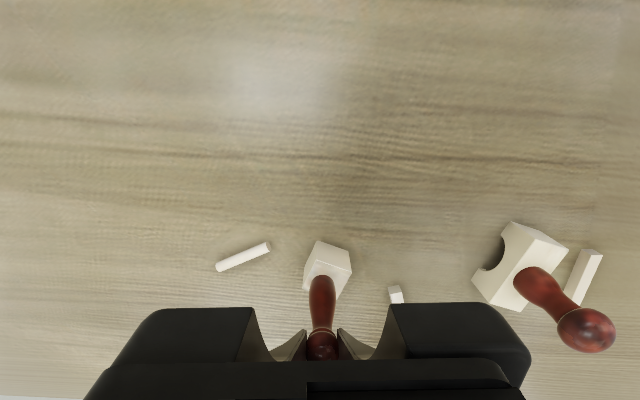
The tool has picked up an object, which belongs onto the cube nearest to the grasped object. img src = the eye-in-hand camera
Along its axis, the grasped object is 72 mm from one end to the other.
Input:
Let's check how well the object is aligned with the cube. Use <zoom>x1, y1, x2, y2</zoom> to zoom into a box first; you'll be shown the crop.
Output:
<zoom>230, 220, 380, 370</zoom>
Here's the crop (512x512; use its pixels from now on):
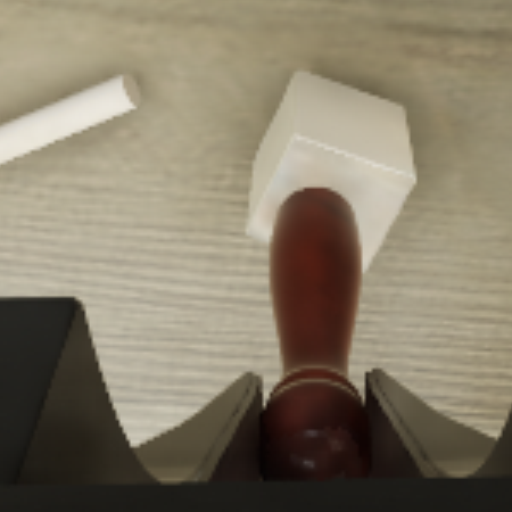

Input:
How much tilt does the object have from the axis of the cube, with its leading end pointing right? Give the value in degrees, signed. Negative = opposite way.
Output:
0.0

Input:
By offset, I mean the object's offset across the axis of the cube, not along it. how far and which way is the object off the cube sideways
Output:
3.3 mm left

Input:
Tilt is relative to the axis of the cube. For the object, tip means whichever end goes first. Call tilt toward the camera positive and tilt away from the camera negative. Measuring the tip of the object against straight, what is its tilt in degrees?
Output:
-8.7°

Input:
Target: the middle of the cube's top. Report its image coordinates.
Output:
(330, 210)

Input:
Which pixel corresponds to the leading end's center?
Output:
(315, 221)

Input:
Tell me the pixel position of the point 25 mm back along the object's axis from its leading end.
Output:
(316, 291)

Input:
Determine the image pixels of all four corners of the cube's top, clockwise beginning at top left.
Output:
(294, 137), (418, 180), (364, 278), (244, 238)

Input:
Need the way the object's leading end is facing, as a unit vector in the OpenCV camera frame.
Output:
[0.00, -0.23, 0.97]

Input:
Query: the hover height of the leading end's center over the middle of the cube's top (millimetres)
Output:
3.2

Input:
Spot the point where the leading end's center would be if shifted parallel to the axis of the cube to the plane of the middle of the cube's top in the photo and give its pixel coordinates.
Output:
(315, 212)
